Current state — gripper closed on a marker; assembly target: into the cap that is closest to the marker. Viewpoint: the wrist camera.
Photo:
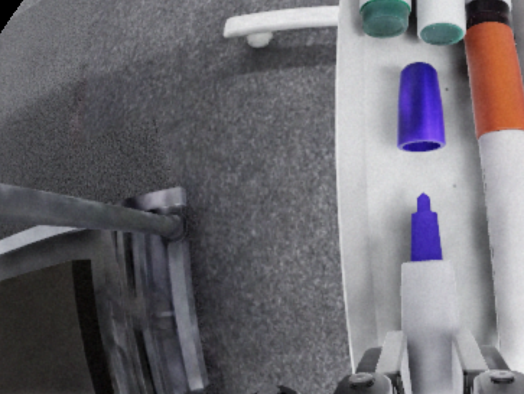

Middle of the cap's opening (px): (421, 146)
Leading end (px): (423, 191)
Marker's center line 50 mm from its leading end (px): (432, 352)

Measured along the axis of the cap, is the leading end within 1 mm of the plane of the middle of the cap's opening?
No
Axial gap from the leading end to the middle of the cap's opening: 14.7 mm
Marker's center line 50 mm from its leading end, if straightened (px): (431, 348)
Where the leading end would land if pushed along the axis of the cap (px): (420, 146)

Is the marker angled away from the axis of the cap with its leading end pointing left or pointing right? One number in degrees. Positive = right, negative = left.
0

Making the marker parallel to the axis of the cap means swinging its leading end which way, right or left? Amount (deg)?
0°

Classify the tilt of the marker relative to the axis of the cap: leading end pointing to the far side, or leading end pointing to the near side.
Far side

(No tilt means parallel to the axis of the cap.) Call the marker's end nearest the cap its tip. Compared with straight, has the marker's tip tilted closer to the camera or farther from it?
Farther from the camera.
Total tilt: 6°
